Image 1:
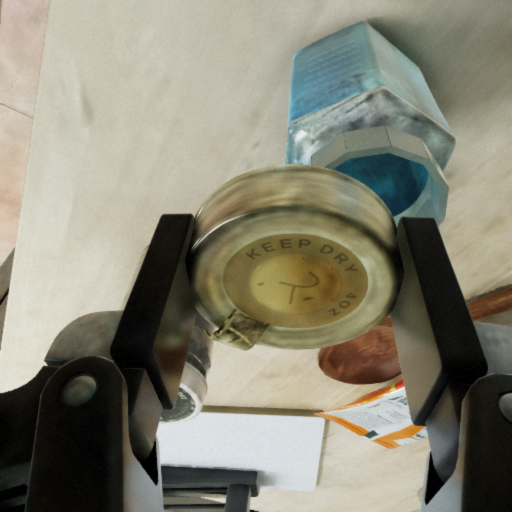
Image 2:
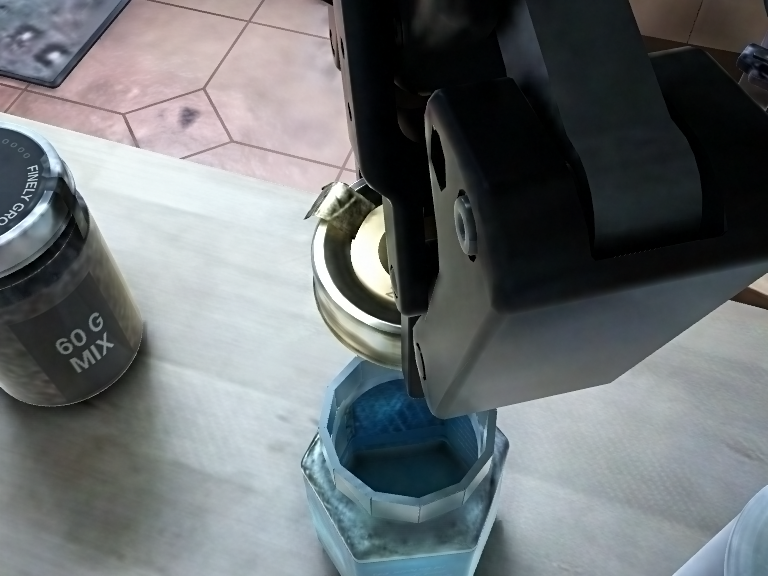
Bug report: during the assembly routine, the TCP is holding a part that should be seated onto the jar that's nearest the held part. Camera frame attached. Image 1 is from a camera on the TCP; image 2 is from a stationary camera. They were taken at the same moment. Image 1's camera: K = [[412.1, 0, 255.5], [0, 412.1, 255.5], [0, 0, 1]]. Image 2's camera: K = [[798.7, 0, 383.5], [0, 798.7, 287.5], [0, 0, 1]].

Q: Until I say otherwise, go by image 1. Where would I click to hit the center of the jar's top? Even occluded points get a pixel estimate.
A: (370, 212)

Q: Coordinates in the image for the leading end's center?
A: (291, 250)

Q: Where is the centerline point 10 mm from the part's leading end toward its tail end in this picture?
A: (291, 281)

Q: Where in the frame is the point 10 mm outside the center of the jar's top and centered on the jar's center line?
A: (375, 235)

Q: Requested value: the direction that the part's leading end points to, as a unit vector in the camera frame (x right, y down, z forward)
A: [0.07, -0.70, 0.71]

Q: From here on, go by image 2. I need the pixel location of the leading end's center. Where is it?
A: (419, 278)

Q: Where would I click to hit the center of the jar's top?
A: (408, 418)

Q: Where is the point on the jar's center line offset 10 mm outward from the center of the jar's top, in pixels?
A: (409, 399)

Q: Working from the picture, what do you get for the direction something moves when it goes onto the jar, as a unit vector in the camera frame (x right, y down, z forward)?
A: [0.00, 0.57, 0.82]

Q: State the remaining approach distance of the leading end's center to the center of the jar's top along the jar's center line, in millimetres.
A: 24.3 mm

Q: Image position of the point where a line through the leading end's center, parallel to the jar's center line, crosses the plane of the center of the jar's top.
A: (416, 334)

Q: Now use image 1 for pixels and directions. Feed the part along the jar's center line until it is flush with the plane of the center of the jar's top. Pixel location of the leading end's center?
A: (293, 191)

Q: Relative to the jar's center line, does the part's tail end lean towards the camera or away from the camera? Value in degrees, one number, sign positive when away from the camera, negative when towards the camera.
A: 1

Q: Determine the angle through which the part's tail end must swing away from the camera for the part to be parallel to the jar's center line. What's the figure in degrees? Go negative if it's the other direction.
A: -1

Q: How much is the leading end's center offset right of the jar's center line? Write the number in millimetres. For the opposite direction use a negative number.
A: -21.1

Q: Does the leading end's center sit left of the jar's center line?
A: yes

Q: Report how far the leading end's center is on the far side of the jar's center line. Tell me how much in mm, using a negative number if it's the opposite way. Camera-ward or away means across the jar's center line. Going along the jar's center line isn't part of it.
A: -10.5

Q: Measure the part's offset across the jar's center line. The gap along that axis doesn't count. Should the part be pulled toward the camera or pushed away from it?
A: pushed
